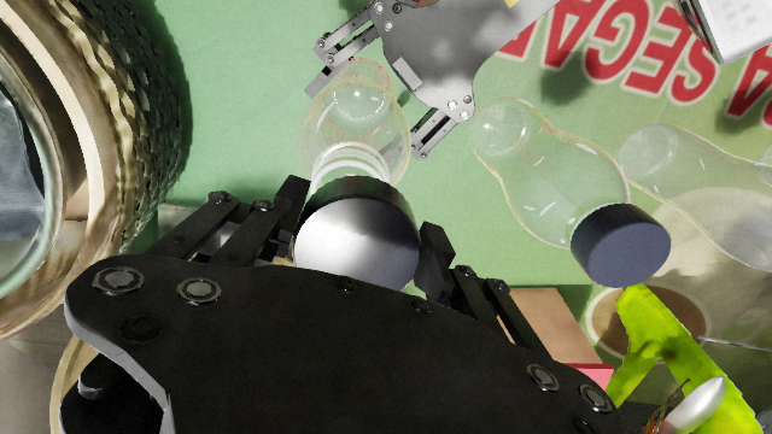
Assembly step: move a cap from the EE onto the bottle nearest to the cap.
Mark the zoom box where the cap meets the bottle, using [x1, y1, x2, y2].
[240, 90, 440, 290]
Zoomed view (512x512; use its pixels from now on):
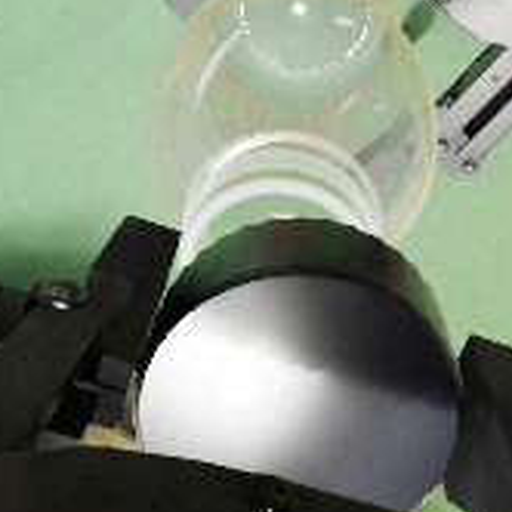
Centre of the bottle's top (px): (278, 275)
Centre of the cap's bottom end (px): (301, 357)
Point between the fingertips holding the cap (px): (311, 342)
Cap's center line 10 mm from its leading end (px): (301, 392)
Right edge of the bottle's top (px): (378, 283)
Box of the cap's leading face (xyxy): [152, 217, 448, 480]
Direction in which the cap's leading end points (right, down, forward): [-0.06, -0.42, 0.91]
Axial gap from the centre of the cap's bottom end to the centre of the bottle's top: 31.5 mm
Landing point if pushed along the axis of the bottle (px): (306, 255)
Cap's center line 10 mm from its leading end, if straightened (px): (299, 398)
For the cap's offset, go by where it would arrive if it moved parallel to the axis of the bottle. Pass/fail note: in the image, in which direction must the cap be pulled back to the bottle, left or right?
Left
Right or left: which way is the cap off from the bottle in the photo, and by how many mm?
Right, 4.4 mm
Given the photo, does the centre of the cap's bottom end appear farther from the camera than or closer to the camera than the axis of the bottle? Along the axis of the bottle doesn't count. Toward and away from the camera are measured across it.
Closer
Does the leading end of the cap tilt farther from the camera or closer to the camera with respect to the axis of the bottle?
Farther
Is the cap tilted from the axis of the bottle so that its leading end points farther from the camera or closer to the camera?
Farther
